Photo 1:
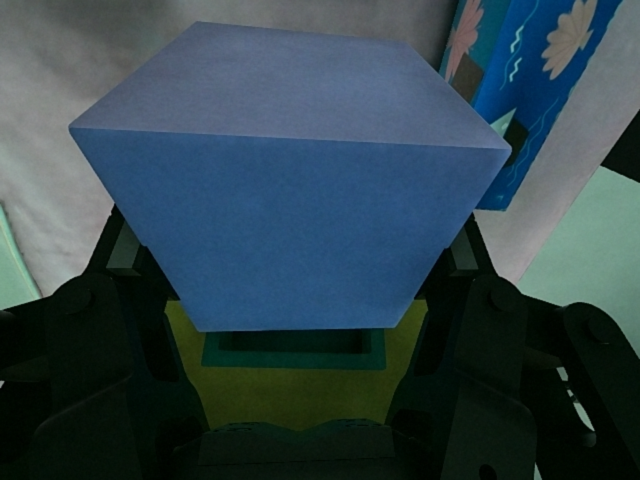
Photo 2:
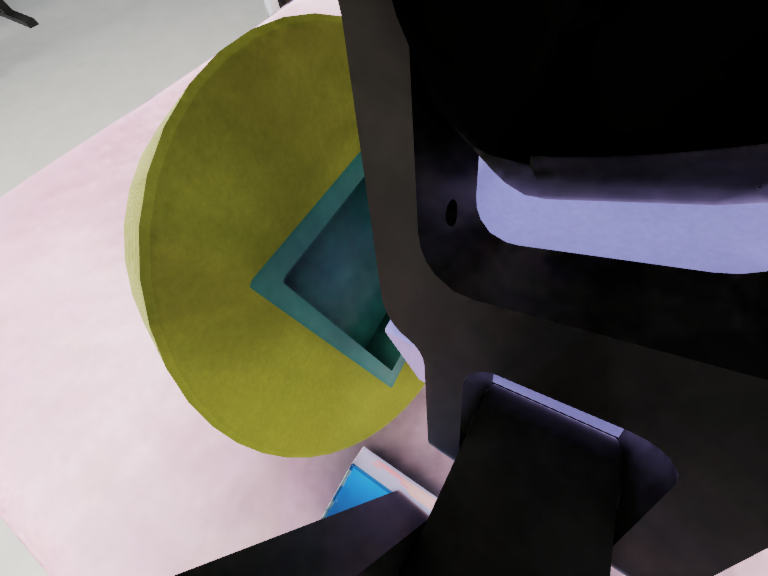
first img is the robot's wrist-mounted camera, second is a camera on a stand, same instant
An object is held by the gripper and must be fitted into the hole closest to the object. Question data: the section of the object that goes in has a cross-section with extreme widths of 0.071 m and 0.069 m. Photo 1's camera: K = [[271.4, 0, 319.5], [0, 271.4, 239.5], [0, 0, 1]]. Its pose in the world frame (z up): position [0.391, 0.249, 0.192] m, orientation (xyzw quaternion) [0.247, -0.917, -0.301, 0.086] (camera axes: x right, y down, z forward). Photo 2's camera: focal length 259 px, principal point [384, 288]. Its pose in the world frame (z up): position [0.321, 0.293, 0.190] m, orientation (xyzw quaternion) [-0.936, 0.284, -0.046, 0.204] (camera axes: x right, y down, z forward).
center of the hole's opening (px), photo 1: [299, 275]
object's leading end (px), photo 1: [299, 251]
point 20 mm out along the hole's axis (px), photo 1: [298, 262]
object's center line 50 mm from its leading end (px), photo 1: [297, 145]
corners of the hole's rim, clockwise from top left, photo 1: [239, 209], [364, 215], [371, 354], [216, 350]
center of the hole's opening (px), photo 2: [394, 266]
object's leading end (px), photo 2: [445, 280]
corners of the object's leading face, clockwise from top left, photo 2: [485, 131], [472, 260], [418, 379], [378, 329]
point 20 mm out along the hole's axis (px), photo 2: [434, 272]
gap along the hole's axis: 23.2 mm
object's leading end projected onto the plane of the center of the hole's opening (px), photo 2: [397, 272]
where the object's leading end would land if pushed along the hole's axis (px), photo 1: [300, 268]

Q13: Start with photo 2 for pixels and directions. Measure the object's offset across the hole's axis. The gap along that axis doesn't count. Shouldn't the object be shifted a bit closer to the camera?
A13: Yes

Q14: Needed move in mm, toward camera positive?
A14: 3.1 mm

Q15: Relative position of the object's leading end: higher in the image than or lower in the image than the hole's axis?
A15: lower

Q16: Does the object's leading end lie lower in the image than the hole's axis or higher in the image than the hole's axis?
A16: lower

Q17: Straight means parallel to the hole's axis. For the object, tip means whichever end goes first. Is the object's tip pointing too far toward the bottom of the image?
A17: No

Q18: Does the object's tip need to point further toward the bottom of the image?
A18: Yes

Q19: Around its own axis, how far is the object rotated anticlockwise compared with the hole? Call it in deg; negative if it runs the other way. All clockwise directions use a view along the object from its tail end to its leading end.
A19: 3

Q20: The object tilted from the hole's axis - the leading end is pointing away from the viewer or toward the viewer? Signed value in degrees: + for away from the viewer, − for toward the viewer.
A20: -16

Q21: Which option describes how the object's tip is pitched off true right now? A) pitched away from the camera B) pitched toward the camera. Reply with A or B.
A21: B

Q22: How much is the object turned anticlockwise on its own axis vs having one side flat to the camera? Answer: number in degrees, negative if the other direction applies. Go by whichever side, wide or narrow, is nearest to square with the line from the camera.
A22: -26

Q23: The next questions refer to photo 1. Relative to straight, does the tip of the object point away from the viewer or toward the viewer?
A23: toward
